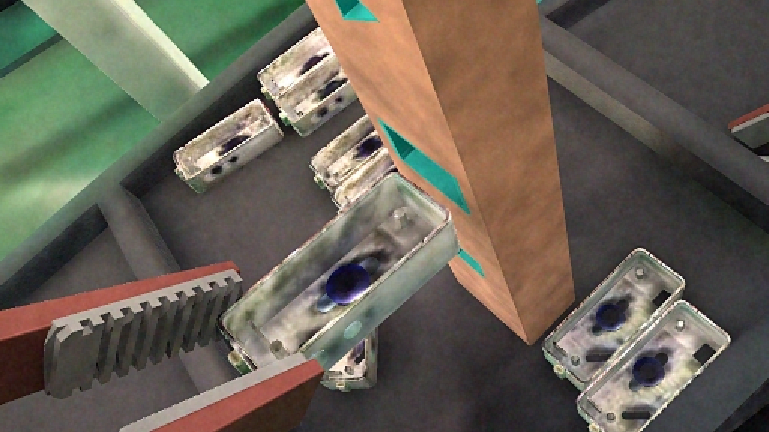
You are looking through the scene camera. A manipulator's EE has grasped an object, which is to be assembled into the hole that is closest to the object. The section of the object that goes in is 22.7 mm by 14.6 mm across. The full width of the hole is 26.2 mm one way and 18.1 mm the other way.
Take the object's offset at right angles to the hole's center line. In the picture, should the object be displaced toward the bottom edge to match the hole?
No
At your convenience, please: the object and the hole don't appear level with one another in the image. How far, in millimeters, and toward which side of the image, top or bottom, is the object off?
Toward the bottom, 8 mm
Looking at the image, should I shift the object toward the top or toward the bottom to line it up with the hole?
Shift it toward the top of the image.
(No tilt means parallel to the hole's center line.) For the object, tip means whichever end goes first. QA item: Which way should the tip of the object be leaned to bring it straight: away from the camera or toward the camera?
The tip should be leaned 7° toward the camera.
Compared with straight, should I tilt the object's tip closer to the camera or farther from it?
Closer to the camera.
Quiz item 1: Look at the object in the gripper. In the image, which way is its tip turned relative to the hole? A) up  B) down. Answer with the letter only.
B
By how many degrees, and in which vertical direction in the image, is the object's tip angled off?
3° down
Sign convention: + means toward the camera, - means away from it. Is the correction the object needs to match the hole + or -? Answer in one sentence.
The correction is -.
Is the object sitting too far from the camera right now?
No
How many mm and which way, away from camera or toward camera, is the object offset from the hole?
10 mm toward the camera.
